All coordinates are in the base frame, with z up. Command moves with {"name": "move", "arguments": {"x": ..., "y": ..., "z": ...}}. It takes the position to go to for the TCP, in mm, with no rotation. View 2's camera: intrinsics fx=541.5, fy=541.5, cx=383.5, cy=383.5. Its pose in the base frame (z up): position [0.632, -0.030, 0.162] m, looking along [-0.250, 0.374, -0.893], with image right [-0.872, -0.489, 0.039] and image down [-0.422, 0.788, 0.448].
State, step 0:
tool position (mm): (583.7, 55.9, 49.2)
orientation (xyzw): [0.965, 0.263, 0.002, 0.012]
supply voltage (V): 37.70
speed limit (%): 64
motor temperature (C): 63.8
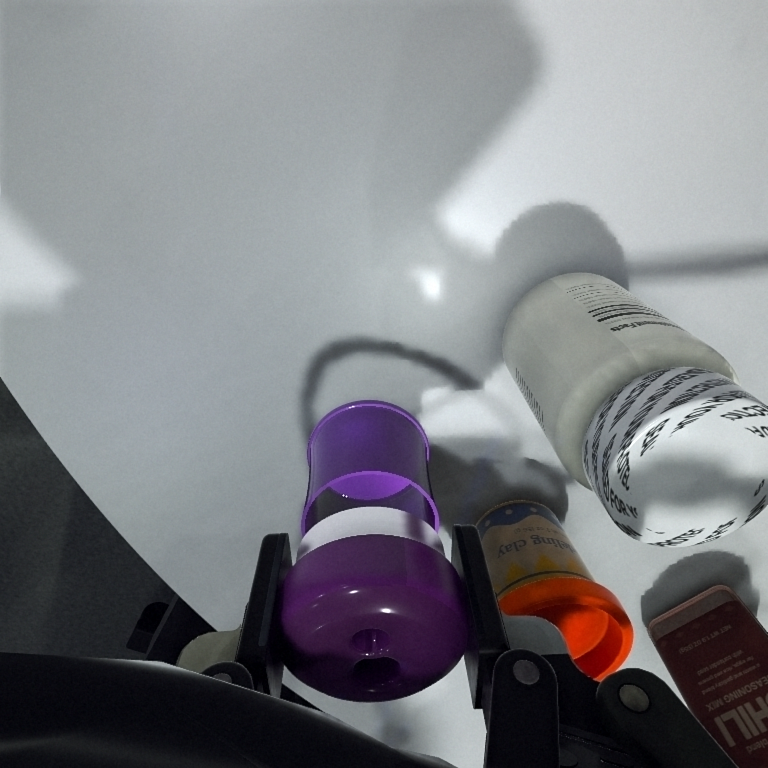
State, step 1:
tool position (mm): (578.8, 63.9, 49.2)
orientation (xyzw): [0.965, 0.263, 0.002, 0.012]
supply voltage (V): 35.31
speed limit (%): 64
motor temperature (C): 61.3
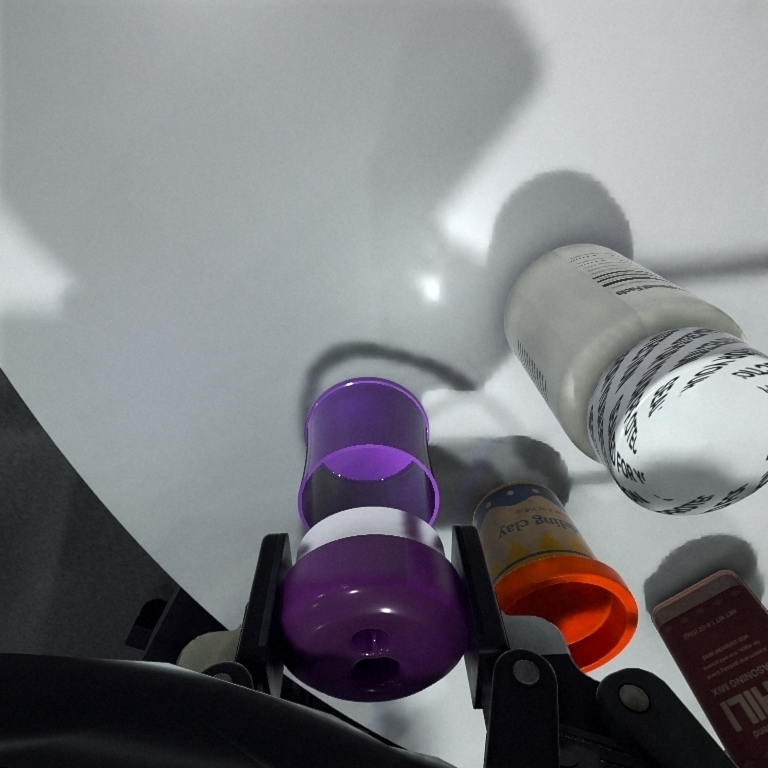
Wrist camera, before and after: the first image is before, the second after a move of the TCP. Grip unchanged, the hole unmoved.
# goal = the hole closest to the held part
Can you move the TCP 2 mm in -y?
{"name": "move", "arguments": {"x": 578.8, "y": 61.9, "z": 49.2}}
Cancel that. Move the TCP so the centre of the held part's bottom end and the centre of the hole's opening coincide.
{"name": "move", "arguments": {"x": 579.2, "y": 63.6, "z": 26.1}}
